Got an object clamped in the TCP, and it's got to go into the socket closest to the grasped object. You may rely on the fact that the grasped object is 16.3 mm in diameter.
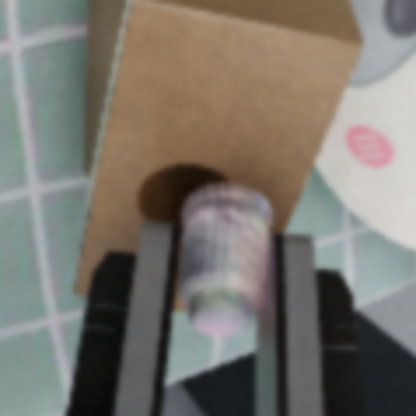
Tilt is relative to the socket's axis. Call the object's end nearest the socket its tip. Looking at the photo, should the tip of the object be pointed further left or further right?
It should be pointed further left.

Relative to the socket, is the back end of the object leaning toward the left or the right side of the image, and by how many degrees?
Toward the left side, 4.1 degrees
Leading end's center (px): [227, 210]
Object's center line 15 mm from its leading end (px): [222, 276]
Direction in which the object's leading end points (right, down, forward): [0.04, -0.62, 0.78]
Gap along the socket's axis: 3.1 mm
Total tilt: 6.2°
